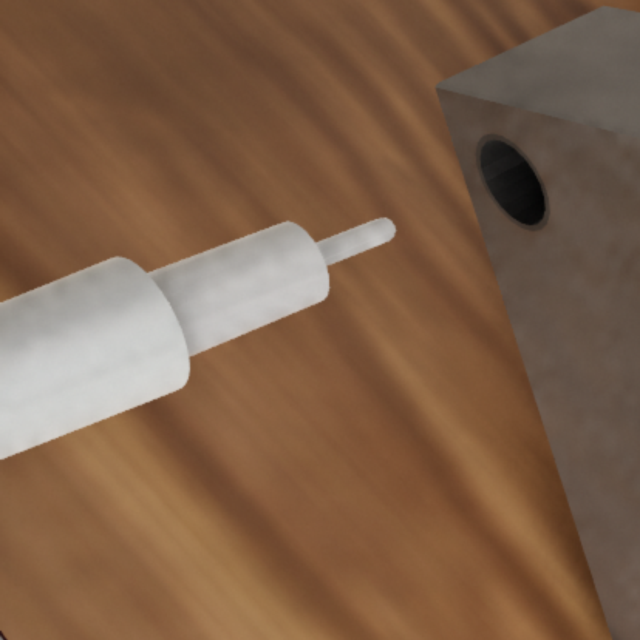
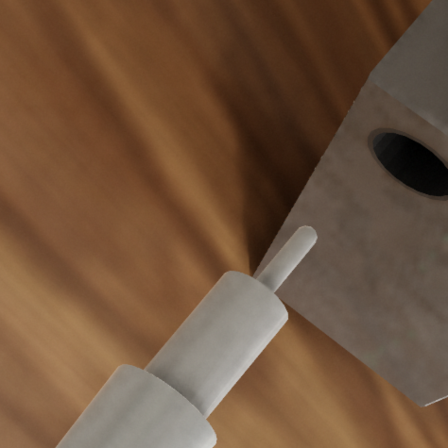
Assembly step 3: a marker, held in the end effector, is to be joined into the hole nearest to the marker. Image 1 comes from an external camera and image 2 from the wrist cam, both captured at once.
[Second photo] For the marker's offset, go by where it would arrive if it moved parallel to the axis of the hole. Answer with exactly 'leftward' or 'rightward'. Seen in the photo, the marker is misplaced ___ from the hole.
leftward
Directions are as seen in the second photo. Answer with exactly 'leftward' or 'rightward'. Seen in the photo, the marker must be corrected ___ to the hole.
rightward
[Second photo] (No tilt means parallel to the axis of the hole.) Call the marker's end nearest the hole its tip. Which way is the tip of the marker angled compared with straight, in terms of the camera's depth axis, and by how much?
Away from the camera, 7°
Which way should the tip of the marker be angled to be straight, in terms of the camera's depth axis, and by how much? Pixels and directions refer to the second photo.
Toward the camera, 7°
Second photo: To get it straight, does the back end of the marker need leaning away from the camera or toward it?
Away from the camera
